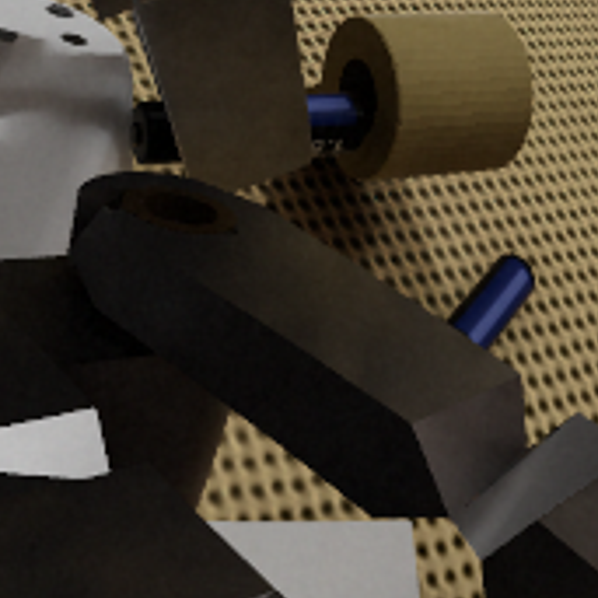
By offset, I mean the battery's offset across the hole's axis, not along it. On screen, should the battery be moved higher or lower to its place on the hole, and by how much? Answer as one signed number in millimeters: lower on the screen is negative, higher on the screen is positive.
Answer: +4.3 mm
